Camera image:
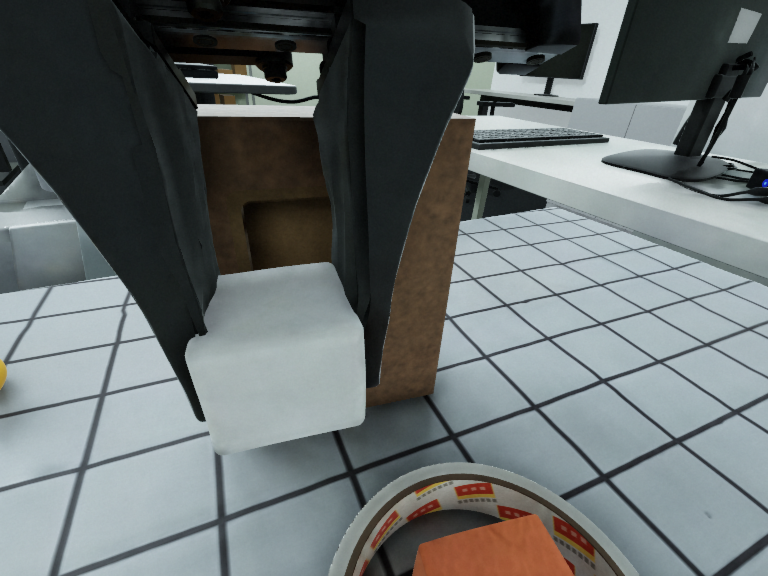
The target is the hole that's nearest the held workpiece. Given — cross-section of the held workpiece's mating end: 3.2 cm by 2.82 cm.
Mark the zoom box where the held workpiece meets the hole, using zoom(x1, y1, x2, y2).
zoom(130, 140, 460, 470)
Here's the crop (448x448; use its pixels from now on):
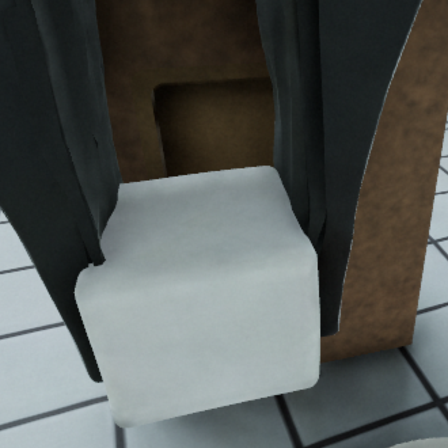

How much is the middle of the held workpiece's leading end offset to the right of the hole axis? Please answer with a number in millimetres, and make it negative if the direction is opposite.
-11.8

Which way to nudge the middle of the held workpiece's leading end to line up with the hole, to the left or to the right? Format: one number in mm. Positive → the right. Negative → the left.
11.8

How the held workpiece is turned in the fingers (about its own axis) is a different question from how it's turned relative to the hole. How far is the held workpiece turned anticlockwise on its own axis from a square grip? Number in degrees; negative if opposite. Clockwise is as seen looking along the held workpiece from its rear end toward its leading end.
1

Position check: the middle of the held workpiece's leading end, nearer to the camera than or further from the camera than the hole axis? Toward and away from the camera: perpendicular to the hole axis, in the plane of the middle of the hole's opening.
Further

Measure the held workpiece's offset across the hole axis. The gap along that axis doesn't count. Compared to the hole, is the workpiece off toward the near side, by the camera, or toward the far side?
Toward the far side, 4.4 mm.

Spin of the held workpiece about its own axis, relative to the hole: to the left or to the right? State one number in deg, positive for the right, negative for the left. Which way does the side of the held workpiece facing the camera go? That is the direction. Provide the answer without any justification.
-1

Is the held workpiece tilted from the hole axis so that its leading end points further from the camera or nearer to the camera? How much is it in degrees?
3° further

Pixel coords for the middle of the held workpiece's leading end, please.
(201, 234)

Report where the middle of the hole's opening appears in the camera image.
(241, 146)

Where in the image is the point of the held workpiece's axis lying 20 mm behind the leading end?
(209, 295)

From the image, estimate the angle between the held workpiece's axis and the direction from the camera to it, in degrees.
30

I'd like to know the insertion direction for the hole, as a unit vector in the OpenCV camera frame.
[-0.29, -0.50, 0.81]

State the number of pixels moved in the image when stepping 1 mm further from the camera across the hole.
3.7

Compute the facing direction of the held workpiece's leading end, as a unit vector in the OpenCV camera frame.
[-0.30, -0.45, 0.84]

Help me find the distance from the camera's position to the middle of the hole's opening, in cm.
12.6 cm

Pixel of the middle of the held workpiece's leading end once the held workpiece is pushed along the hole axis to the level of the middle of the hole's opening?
(195, 170)
